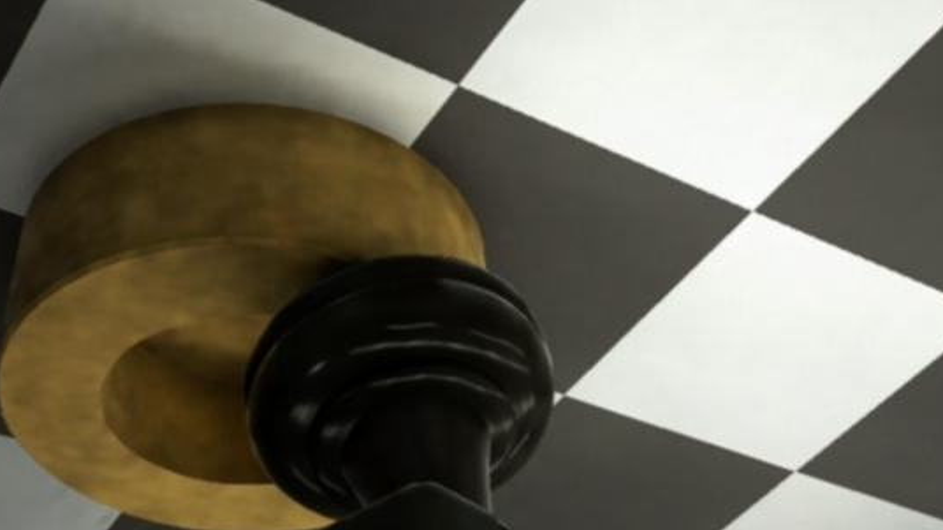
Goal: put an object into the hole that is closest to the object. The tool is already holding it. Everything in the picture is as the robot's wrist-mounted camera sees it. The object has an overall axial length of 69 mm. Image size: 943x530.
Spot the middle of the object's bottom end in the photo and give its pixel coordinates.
(394, 368)
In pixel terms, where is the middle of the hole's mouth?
(250, 405)
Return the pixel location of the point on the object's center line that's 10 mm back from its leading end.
(410, 437)
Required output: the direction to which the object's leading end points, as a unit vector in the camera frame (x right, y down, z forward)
[-0.26, -0.59, 0.77]
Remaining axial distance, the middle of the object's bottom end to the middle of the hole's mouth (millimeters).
9.0 mm
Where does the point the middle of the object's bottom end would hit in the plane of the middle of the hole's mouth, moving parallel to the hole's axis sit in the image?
(393, 297)
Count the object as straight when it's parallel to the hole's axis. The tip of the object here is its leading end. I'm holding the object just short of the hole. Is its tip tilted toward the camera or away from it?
Away from the camera.
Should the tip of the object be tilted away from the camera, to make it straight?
No
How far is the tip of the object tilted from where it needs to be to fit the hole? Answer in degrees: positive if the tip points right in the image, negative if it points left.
-7°
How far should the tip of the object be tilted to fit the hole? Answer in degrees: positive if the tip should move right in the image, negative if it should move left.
+7°
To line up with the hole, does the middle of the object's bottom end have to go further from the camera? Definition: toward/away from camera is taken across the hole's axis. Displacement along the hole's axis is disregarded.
yes
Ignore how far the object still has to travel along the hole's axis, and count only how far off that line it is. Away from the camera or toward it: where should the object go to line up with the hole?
Away from it
